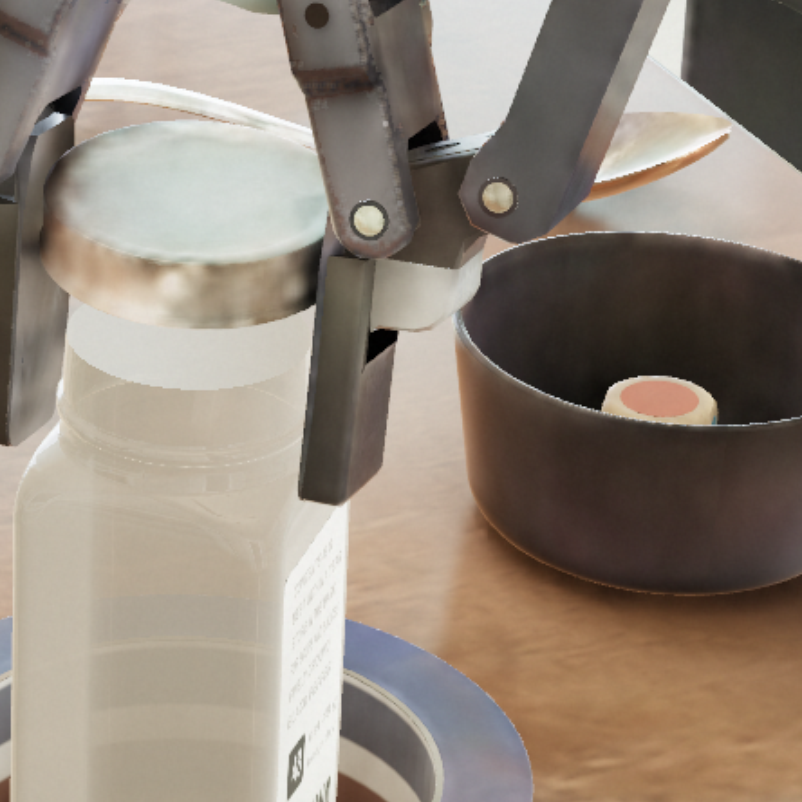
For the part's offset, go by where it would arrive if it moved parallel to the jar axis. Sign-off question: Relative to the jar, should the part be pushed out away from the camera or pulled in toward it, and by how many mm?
Out away from the camera, 5.4 mm
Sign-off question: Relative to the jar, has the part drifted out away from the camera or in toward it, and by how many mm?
In toward the camera, 5.4 mm
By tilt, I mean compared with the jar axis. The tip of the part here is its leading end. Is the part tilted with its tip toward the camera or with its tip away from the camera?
It's tilted 4° with its tip away from the camera.
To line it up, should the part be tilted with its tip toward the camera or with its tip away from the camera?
Tilt it 4° with its tip toward the camera.
